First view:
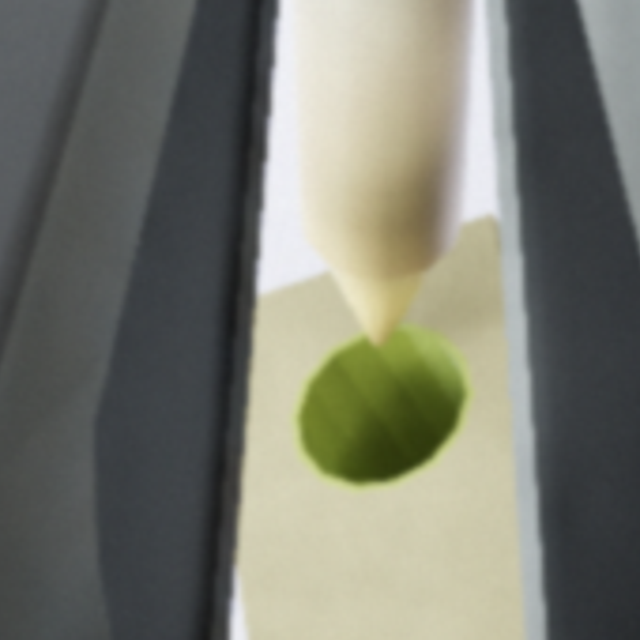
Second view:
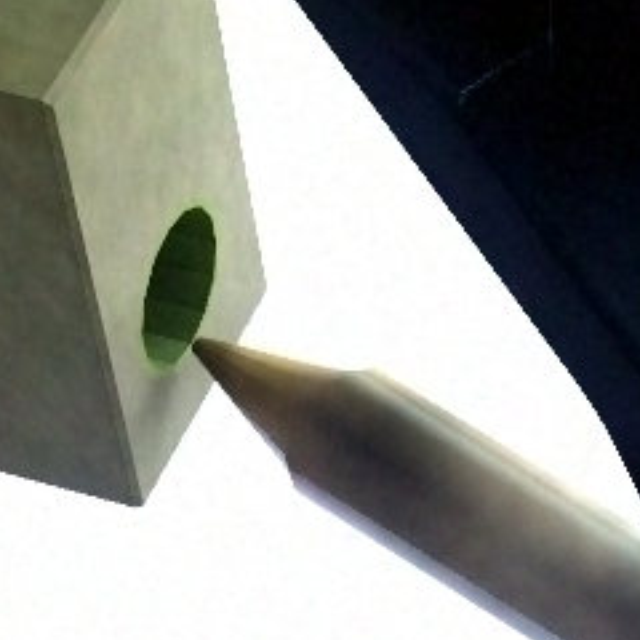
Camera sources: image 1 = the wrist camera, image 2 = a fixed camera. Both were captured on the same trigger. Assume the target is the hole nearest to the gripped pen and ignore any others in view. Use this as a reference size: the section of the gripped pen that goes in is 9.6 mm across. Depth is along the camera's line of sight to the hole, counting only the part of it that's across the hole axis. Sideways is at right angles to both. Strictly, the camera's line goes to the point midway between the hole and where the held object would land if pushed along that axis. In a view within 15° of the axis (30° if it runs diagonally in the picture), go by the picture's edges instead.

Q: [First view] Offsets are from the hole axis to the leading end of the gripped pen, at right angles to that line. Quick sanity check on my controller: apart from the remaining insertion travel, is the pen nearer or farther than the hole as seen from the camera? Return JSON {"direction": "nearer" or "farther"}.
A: {"direction": "farther"}
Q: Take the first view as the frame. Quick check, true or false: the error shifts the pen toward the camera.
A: False
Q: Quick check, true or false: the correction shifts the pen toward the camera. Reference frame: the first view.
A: True
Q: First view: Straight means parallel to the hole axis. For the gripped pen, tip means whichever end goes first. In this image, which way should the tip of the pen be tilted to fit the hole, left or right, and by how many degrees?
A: Right, 18.0 degrees
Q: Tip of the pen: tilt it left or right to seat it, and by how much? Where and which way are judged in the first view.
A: Right by 18.0°
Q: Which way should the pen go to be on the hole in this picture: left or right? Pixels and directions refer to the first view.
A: left
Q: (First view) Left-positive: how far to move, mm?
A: 2.3 mm
